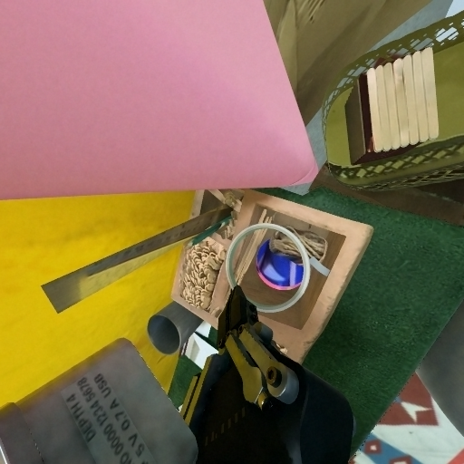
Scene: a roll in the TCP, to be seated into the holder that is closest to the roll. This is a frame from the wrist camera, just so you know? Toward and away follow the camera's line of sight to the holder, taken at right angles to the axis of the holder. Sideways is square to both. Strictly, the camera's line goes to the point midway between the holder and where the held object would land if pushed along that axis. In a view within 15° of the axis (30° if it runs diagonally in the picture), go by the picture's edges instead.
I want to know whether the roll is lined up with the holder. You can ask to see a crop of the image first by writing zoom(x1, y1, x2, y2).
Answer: zoom(190, 120, 420, 350)
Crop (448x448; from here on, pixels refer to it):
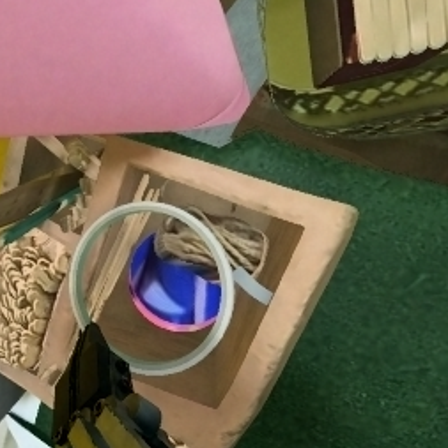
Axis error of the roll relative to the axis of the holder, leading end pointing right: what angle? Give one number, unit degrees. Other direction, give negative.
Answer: +15
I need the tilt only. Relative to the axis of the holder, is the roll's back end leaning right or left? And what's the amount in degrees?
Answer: left, 15°
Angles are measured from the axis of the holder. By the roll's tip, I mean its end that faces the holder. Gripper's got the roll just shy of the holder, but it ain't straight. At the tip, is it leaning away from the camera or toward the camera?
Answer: Away
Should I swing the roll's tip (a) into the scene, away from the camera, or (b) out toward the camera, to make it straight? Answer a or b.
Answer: b
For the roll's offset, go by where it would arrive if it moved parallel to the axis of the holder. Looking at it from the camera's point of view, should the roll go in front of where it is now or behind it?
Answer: behind
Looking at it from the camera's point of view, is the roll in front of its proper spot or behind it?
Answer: front
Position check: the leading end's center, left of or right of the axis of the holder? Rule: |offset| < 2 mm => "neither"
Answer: left
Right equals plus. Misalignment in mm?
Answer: -13.0 mm
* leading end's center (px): [144, 284]
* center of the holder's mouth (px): [167, 294]
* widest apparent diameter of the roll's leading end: 170 px
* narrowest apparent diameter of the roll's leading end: 157 px
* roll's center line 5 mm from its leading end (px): [141, 284]
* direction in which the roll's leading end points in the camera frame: [0.52, 0.14, 0.84]
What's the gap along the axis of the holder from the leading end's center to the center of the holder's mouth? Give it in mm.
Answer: Hard to tell at this size: about 14 to 35 mm. A closer look would settle it.
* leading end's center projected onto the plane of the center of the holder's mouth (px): [152, 271]
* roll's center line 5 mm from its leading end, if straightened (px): [142, 287]
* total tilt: 18°
